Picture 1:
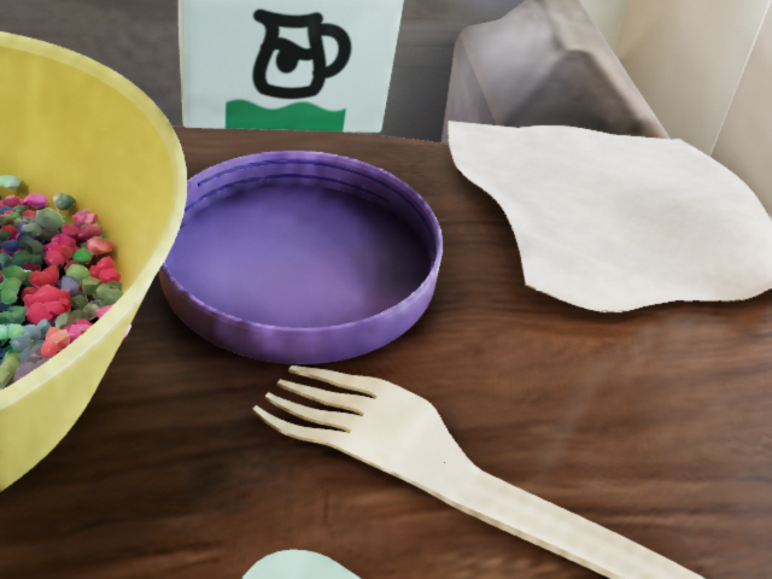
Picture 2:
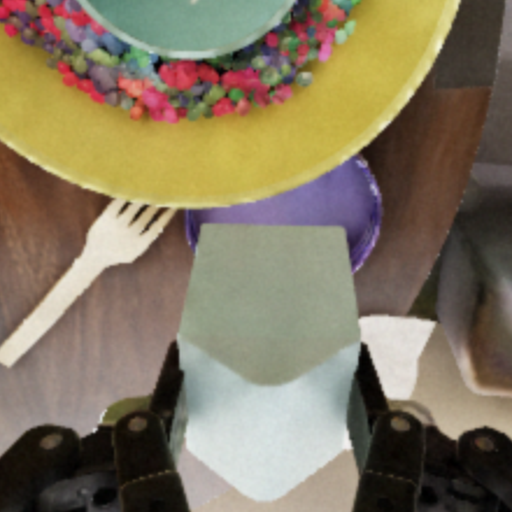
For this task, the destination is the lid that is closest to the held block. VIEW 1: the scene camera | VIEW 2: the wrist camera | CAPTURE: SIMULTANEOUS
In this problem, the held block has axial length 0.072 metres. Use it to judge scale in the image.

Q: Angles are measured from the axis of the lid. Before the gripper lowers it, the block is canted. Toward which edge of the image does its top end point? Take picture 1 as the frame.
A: Right

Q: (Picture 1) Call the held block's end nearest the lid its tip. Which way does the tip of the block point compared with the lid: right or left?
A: Left

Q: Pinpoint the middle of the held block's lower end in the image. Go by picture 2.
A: (271, 279)

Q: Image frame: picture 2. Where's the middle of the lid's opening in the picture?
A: (283, 221)

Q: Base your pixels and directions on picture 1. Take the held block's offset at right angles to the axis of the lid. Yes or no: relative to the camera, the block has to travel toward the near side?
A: No

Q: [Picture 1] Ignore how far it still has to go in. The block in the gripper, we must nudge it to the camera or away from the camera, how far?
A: Away from the camera, 7 mm.

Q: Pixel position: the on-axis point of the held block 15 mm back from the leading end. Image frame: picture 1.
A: (278, 31)

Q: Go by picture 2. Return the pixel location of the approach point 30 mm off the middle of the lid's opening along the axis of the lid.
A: (285, 257)

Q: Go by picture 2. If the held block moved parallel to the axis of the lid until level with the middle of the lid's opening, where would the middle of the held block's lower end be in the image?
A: (270, 205)

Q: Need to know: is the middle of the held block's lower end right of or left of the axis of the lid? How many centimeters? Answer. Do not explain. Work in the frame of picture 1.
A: 0.8 cm left

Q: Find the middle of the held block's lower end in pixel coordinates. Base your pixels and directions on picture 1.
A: (274, 81)

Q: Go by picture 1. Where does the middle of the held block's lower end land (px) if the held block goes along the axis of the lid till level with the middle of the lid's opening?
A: (276, 243)

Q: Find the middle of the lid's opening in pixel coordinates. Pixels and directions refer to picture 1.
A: (300, 229)

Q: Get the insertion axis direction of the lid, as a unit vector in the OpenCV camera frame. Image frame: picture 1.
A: [-0.08, 0.74, 0.67]

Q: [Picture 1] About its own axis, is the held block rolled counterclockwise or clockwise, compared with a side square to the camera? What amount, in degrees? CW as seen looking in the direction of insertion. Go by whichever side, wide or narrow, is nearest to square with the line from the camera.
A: 7° counterclockwise

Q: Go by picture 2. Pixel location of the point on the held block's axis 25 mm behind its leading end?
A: (270, 326)

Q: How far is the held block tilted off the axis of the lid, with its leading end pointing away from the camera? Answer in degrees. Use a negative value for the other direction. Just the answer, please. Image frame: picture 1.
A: 0
